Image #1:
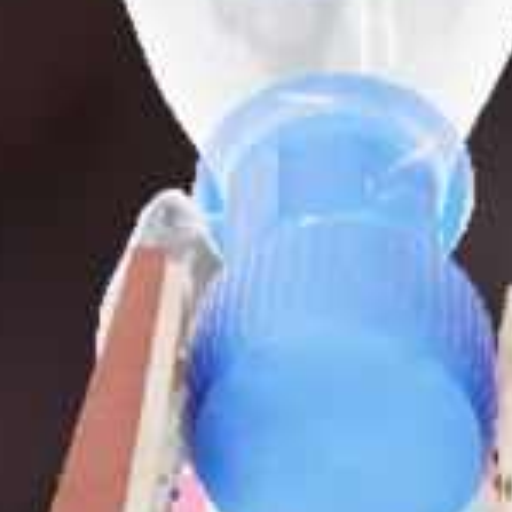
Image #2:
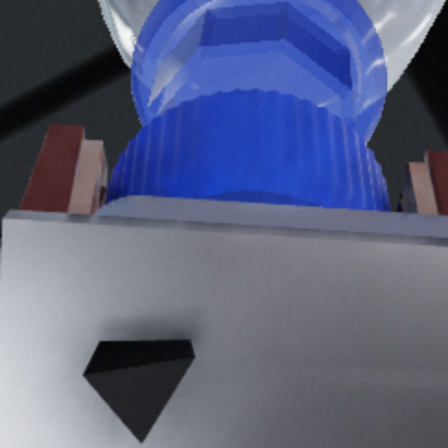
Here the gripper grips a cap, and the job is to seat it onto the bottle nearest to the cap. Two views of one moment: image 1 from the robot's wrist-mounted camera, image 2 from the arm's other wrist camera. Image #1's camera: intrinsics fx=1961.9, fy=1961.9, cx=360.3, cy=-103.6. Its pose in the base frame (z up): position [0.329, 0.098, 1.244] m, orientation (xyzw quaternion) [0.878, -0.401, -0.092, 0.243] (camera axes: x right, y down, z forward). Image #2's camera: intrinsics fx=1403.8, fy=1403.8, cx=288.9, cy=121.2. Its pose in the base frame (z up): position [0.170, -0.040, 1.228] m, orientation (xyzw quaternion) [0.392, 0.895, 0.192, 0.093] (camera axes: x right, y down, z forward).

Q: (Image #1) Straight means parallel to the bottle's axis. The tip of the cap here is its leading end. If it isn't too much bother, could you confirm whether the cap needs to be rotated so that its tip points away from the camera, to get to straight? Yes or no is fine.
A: No

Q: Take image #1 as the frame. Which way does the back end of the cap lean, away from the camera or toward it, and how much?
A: Toward the camera, 7 degrees.

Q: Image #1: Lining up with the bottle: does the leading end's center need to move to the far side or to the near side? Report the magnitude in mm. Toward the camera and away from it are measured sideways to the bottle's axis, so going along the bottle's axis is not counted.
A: far side, 3.0 mm

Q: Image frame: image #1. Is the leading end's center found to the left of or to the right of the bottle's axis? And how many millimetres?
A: right, 0.3 mm

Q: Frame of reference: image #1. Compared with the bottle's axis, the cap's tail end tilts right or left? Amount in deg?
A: left, 3 degrees

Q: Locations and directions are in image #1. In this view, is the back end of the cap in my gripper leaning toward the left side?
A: Yes
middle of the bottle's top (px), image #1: [337, 290]
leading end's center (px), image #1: [342, 347]
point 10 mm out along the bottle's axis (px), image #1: [339, 355]
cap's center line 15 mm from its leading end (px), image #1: [338, 444]
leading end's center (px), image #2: [247, 210]
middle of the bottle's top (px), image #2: [253, 137]
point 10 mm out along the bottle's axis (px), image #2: [250, 177]
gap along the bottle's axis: 12.0 mm
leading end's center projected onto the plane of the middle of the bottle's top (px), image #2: [251, 161]
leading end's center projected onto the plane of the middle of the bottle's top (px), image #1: [339, 268]
